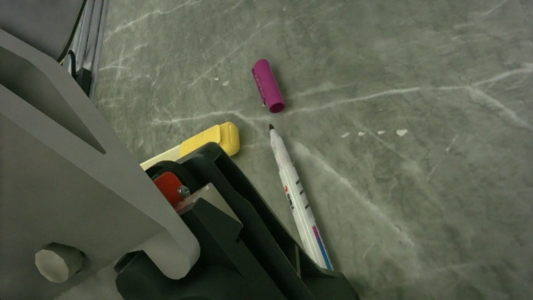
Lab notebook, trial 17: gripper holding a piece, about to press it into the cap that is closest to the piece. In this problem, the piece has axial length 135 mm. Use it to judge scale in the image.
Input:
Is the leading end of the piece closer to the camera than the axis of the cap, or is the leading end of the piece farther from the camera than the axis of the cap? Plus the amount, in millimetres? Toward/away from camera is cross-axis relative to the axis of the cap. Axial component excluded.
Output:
2.7 mm farther
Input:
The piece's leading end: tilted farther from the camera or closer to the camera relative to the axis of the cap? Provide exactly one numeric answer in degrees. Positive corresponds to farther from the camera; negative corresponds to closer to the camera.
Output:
-1
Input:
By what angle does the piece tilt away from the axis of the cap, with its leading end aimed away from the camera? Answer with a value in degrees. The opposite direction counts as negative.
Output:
-1
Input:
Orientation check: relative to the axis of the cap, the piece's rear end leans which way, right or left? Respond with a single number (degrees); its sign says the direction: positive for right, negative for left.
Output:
0
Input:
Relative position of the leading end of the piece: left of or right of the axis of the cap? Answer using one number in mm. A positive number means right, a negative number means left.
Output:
-7.9
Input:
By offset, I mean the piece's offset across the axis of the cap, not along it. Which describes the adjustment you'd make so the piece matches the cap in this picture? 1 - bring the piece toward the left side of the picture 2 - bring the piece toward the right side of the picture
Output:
2
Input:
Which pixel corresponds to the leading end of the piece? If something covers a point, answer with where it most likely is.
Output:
x=270, y=124
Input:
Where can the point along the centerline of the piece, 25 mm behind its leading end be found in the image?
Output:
x=281, y=156
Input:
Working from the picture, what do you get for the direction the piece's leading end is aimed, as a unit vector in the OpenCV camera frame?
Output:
[-0.28, -0.82, 0.50]
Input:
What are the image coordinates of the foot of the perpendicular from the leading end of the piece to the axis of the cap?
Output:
x=280, y=117
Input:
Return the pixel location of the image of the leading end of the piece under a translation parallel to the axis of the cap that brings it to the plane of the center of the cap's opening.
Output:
x=266, y=114
